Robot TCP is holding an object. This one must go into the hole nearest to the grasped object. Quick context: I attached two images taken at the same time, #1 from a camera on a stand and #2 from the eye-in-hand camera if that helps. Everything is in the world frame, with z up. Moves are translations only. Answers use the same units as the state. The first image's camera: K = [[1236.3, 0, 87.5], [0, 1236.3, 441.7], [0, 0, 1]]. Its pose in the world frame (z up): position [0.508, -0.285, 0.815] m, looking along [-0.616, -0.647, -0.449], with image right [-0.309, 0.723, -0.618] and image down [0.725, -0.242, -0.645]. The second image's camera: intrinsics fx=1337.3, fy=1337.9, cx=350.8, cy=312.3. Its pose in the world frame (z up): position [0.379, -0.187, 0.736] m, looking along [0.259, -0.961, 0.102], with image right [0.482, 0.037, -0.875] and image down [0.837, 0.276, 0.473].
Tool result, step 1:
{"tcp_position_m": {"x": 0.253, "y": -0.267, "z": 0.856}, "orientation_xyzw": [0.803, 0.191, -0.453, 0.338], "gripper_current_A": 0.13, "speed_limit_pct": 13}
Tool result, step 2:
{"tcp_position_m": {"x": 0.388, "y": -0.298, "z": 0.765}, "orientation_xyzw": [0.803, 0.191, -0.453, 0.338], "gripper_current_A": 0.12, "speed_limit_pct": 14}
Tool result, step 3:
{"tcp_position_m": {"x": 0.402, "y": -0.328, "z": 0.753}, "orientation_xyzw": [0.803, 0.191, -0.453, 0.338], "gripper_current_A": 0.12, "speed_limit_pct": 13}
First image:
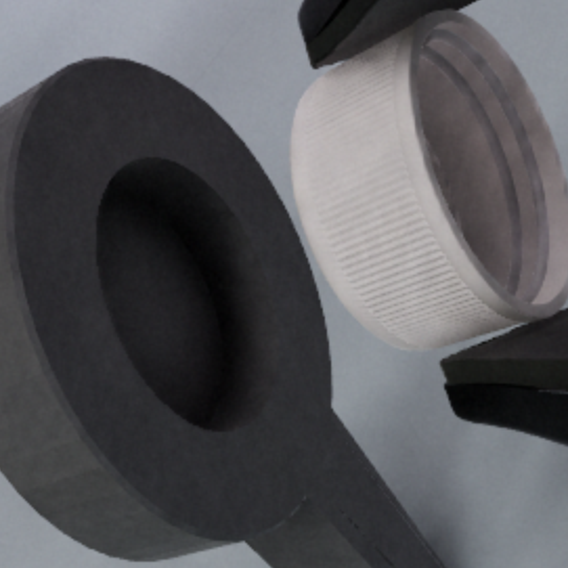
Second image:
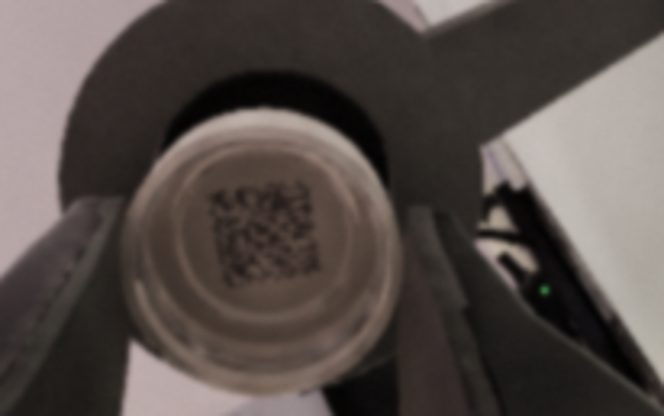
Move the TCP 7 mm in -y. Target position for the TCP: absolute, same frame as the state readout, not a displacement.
{"x": 0.402, "y": -0.335, "z": 0.753}
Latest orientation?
[0.803, 0.191, -0.453, 0.338]
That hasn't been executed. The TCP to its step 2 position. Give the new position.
{"x": 0.388, "y": -0.298, "z": 0.765}
